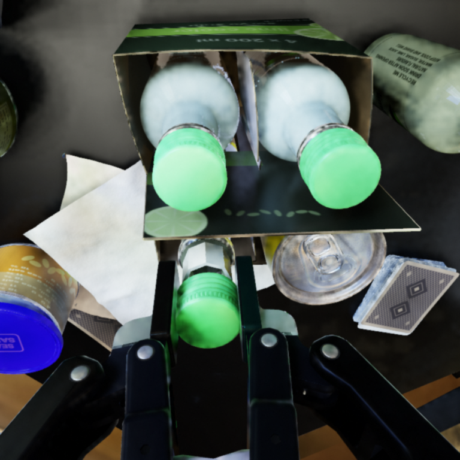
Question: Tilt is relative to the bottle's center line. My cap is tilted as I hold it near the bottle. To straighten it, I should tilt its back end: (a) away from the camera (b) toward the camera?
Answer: a

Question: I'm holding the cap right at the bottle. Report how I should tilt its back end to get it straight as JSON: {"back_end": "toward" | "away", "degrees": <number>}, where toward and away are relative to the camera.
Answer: {"back_end": "away", "degrees": 5}

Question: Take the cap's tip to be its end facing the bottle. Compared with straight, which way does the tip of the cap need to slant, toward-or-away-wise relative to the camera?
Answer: Toward the camera

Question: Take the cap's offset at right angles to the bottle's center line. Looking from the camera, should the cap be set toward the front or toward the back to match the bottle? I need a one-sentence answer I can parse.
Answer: It should be set toward the front.

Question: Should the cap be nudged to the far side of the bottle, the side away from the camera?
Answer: No
